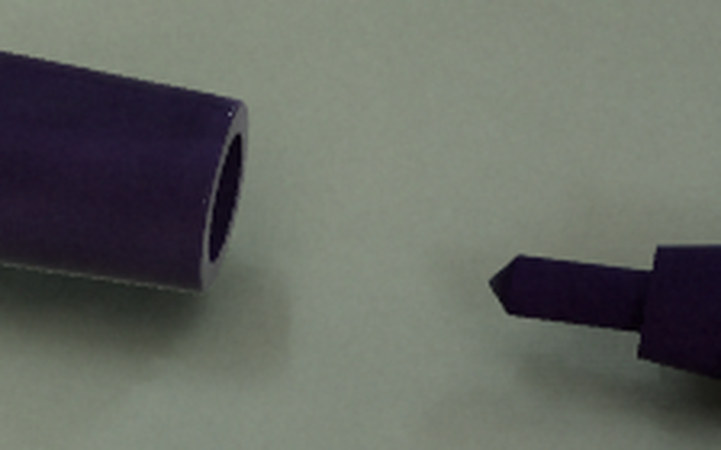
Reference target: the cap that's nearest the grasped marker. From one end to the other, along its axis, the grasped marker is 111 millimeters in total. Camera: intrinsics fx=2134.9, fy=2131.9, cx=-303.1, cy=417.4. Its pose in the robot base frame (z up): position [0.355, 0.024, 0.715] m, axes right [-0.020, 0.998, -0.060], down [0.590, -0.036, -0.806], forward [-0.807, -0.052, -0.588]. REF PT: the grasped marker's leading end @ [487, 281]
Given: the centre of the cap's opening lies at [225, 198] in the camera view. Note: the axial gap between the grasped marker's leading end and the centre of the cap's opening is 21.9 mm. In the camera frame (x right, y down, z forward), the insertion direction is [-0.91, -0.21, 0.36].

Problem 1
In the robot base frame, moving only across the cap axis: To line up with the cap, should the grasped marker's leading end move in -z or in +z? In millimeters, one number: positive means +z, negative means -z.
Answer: 2.7

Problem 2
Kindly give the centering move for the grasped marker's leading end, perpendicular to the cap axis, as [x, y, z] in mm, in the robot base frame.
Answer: [-1.2, 0.6, 2.7]

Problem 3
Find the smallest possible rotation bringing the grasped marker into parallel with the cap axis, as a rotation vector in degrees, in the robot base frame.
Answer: [-4, 2, 0]

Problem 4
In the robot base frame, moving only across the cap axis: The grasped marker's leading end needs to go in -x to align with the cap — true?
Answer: Yes

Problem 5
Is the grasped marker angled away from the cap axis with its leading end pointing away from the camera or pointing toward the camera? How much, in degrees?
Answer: Away, 2°

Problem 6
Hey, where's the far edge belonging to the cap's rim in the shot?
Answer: [235, 200]

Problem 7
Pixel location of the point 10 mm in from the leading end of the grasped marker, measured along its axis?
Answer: [619, 298]

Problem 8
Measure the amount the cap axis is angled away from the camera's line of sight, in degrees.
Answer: 81°

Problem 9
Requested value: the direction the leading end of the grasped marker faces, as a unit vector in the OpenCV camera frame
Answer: [-0.90, -0.16, 0.40]

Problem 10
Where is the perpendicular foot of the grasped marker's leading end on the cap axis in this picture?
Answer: [495, 245]

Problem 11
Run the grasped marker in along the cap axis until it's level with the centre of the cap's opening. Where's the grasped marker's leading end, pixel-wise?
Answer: [218, 233]
